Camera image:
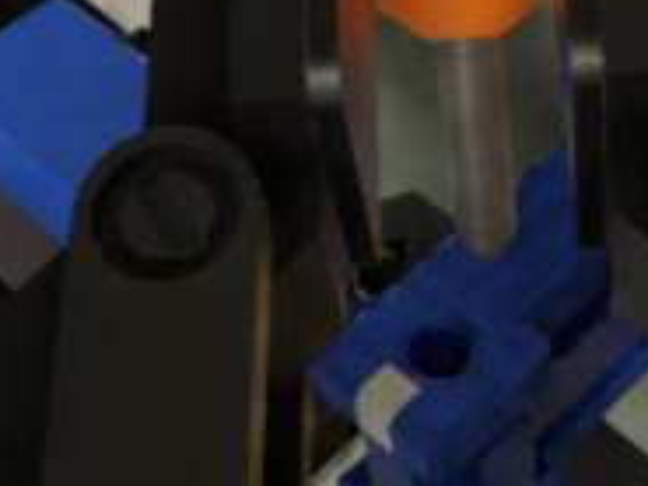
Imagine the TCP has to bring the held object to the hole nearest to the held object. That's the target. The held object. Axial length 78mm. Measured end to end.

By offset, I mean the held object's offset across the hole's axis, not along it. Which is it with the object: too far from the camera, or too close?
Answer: Too close to the camera, 1.6 mm.
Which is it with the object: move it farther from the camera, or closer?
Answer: Move it farther from the camera, 1.6 mm.
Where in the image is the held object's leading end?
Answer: (488, 250)
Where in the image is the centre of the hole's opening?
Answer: (437, 346)
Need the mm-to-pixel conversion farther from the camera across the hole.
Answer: 7.8
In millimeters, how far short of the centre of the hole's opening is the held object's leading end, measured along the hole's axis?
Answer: 16.5 mm
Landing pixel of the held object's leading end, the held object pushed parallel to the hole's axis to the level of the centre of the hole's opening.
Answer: (496, 352)
